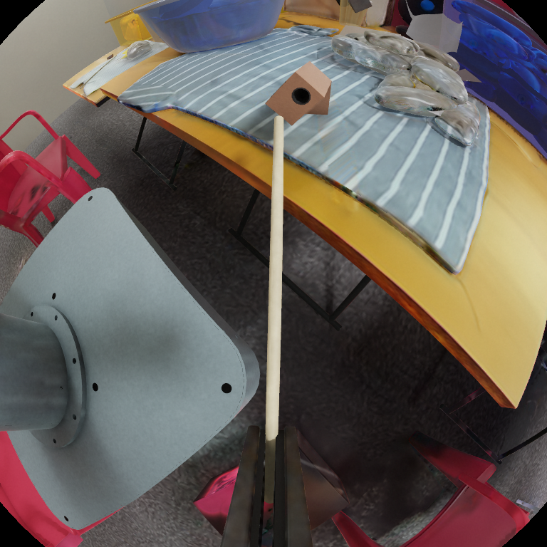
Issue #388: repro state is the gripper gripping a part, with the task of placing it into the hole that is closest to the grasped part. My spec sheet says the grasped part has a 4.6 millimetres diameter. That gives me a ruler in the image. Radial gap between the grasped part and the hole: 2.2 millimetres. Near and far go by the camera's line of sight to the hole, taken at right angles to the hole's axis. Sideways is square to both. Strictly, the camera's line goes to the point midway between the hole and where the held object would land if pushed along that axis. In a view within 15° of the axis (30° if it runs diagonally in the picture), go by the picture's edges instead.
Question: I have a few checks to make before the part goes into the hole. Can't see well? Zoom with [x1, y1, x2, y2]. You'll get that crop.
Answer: [250, 80, 350, 180]
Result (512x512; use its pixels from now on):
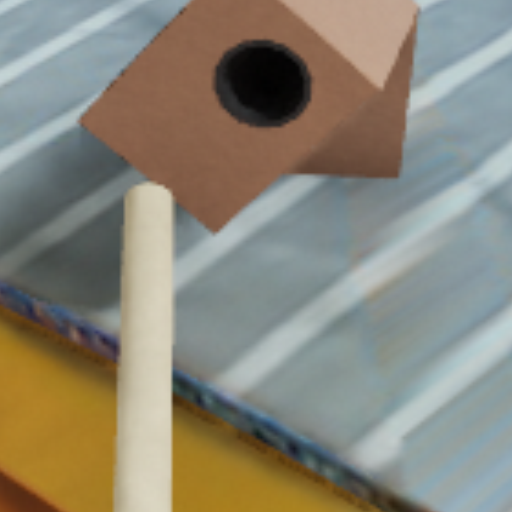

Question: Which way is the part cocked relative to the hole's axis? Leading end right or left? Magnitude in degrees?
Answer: 22 degrees left

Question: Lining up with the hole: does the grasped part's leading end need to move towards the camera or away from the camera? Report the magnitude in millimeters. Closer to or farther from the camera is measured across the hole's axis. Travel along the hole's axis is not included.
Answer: 9.6 mm towards

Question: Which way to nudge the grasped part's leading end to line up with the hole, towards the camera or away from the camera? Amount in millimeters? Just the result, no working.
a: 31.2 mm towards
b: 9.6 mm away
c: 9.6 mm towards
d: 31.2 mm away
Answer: c

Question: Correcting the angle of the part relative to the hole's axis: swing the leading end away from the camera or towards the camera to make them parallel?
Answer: Away
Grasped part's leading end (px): (149, 193)
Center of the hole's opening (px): (262, 84)
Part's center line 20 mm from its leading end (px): (146, 341)
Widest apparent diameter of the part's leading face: 48 px
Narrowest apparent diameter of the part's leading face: 33 px
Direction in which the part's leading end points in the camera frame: [0.02, -0.98, 0.20]
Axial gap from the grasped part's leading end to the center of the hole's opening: 18.8 mm
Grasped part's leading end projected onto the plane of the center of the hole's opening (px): (194, 136)
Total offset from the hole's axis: 9.9 mm
